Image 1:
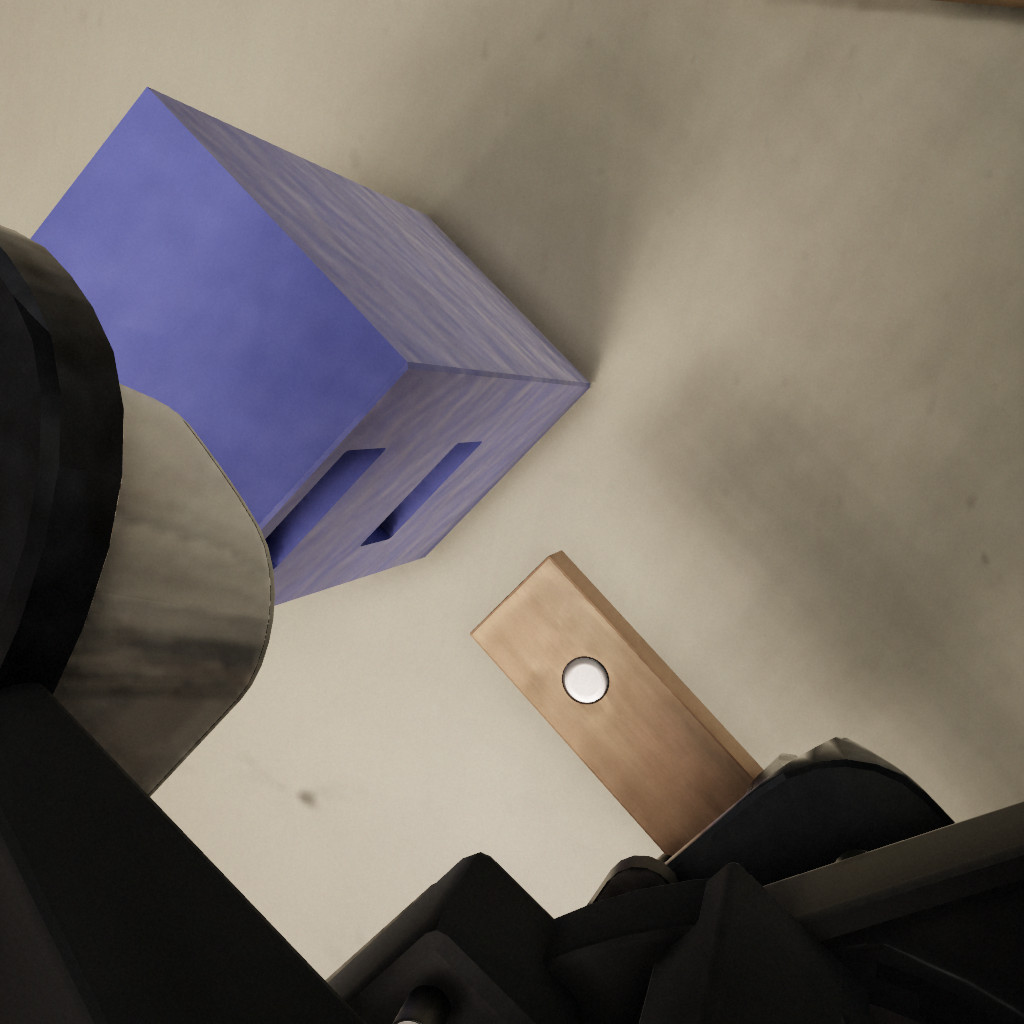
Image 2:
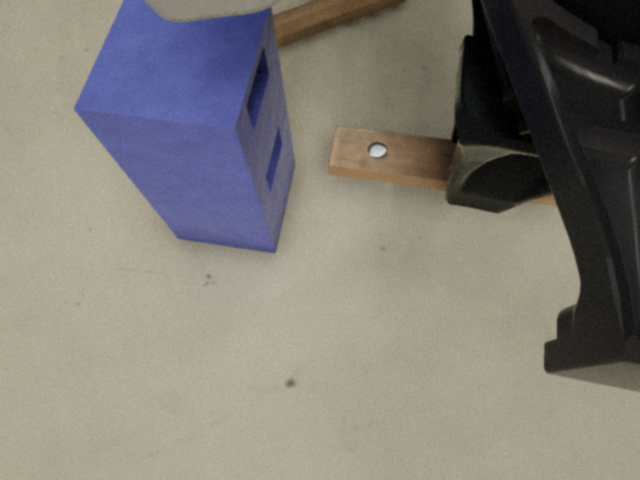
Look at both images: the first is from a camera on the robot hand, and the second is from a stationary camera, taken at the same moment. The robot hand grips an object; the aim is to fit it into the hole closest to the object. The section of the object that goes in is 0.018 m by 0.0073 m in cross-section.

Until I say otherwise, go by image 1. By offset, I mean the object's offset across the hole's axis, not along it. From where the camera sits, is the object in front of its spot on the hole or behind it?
in front

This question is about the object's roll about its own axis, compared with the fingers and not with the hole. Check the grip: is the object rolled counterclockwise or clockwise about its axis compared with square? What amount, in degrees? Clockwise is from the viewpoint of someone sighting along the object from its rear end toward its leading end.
counterclockwise, 0.7°

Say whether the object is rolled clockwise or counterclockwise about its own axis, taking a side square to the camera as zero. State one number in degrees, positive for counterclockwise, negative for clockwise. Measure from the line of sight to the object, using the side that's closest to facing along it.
18.7

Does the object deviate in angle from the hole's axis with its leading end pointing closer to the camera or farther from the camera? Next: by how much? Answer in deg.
farther, 0.3°

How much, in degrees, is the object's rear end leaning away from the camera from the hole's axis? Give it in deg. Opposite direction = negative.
-0.3
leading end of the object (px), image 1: (515, 591)
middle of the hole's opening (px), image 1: (422, 493)
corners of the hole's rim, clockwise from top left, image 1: (457, 442), (483, 441), (389, 538), (358, 546)
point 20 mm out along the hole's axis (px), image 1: (505, 583)
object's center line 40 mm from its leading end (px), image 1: (698, 792)
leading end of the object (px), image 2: (332, 149)
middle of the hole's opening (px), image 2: (274, 160)
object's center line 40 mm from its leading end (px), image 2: (439, 163)
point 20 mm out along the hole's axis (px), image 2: (324, 166)
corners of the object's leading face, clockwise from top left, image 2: (335, 124), (335, 135), (328, 175), (327, 165)
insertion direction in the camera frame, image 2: [-0.98, -0.14, 0.10]
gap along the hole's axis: 22.7 mm
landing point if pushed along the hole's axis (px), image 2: (273, 142)
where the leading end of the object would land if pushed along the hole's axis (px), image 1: (415, 483)
